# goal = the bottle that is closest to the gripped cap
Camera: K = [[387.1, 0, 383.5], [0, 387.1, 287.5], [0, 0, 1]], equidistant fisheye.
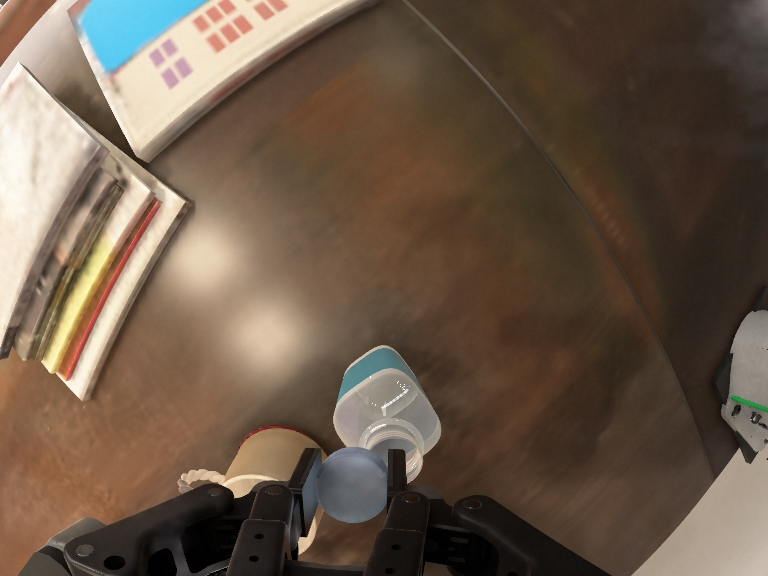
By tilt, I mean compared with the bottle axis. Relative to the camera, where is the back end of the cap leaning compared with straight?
Toward the camera
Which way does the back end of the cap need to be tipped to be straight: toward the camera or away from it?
The back end needs to be tipped away from the camera.
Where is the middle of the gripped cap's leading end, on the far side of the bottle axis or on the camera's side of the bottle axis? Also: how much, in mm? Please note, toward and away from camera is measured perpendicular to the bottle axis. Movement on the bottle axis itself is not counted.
Far side, 4 mm
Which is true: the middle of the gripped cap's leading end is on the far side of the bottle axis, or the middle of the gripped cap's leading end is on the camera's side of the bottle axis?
Far side
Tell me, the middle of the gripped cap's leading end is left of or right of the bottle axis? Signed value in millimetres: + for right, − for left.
-18
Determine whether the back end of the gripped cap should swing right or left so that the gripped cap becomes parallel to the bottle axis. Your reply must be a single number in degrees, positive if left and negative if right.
-2
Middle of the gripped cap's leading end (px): [354, 480]
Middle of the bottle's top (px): [393, 463]
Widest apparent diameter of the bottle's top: 60 px
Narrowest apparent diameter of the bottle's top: 51 px
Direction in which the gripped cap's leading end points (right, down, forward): [0.00, 0.27, 0.96]
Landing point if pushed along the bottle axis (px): [355, 471]
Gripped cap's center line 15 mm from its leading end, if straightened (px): [353, 497]
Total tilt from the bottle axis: 16 degrees
